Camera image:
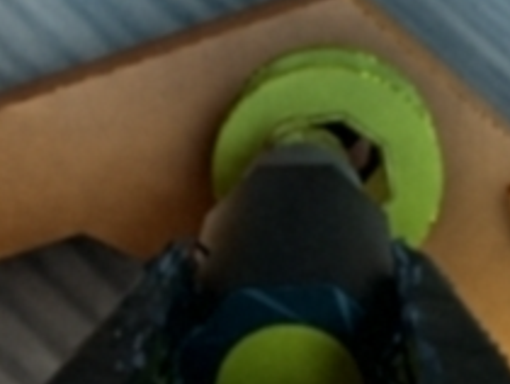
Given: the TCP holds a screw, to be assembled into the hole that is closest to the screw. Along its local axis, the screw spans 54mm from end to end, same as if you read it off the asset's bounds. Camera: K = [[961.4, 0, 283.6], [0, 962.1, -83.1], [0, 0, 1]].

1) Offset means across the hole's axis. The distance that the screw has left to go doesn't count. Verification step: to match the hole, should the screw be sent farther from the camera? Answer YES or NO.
YES

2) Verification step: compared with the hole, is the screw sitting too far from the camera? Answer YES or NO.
NO

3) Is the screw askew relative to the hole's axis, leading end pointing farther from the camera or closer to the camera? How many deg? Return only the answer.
0°

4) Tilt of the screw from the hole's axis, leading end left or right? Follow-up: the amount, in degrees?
1° left
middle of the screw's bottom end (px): (303, 152)
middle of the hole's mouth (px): (326, 179)
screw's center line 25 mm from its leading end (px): (298, 237)
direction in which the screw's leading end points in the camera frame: [0.04, -0.15, 0.99]
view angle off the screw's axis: 22°
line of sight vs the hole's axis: 24°
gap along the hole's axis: 4 mm
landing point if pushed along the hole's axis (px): (304, 142)
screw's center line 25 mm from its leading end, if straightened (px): (295, 236)
